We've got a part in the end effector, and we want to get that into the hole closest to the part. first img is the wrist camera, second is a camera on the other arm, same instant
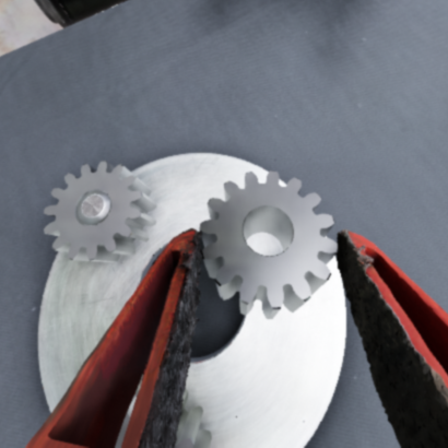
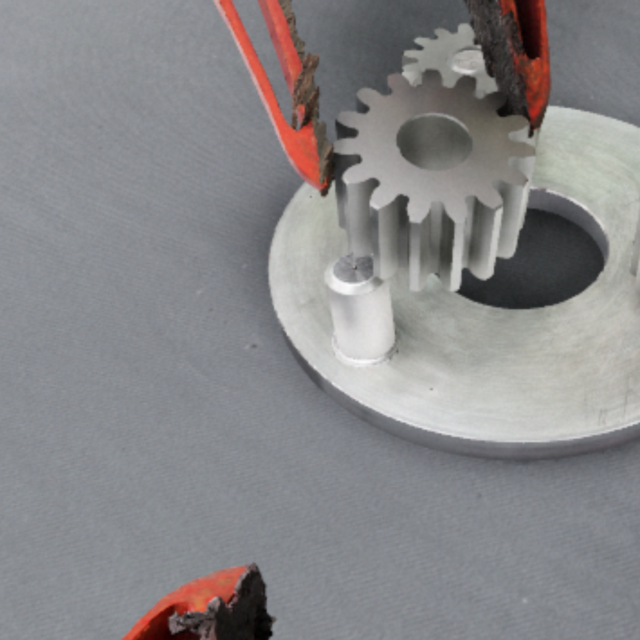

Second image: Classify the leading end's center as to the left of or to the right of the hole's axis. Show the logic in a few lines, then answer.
Leading end at (431, 217), hole at (517, 243)
Gap along the axis ≈ 32.1 mm
Pushed straight in, it lands at (437, 313)
Its miss has a component of 80.3 px to the left
Scale that way ≈ 3.7 px/mm
Offset = 80.3 / 3.7 = 21.7 mm
=> Left
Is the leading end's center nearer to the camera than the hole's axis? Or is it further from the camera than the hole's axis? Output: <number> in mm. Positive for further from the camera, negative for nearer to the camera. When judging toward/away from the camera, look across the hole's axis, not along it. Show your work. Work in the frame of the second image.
Leading end at (431, 217), hole at (517, 243)
Gap along the axis ≈ 32.1 mm
Pushed straight in, it lands at (437, 313)
Its miss has a component of 68.8 px nearer to the camera
Scale that way ≈ 2.57 px/mm
Offset = 68.8 / 2.57 = 26.8 mm
=> -26.8
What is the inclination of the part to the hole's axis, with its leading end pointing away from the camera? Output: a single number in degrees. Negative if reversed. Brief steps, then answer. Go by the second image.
Leading end at (431, 217)
20 mm back along its center line: (433, 158)
If it were straight, that would be at (426, 145)
The difference has a component of 11.4 px nearer to the camera
At about 2.82 px/mm, that's 11.4 / 2.82 = 4.0 mm
Its tail end leans asin(4.0 / 20) = 12° that way, so its leading end points further from the camera
=> +12
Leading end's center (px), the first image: (263, 253)
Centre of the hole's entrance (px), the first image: (192, 294)
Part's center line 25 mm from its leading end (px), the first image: (267, 229)
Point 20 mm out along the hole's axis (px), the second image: (518, 185)
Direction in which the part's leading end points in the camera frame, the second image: [-0.10, 0.46, 0.88]
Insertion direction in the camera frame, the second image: [-0.01, 0.63, 0.77]
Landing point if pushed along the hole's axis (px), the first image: (258, 256)
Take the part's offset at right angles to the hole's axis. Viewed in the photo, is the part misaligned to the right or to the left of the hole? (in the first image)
Right
